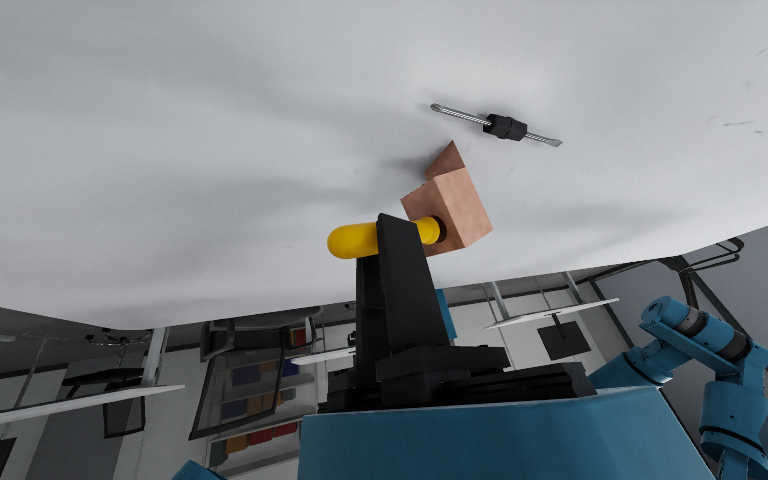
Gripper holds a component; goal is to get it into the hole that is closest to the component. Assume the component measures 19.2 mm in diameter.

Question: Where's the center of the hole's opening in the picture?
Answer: (434, 229)
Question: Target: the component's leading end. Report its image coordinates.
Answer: (429, 230)
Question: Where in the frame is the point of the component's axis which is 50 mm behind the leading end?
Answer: (372, 238)
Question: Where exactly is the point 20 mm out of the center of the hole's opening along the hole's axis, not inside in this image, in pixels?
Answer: (415, 239)
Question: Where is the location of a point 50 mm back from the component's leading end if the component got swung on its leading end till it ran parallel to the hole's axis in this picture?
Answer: (372, 258)
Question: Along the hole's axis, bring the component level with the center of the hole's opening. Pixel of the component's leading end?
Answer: (432, 228)
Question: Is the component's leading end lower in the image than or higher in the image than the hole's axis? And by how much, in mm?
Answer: Higher, 1 mm
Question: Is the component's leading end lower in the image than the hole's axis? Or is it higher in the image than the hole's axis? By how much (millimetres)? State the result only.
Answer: Higher, 1 mm
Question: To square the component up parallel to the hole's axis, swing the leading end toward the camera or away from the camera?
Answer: Toward
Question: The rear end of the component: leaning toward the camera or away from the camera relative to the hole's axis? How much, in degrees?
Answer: Toward, 8°
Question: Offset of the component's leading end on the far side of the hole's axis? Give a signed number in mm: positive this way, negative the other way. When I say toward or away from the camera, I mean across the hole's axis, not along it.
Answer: 2
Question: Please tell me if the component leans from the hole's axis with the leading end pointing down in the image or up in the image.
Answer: Down
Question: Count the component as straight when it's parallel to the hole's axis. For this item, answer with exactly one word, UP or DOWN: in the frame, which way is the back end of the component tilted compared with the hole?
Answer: UP
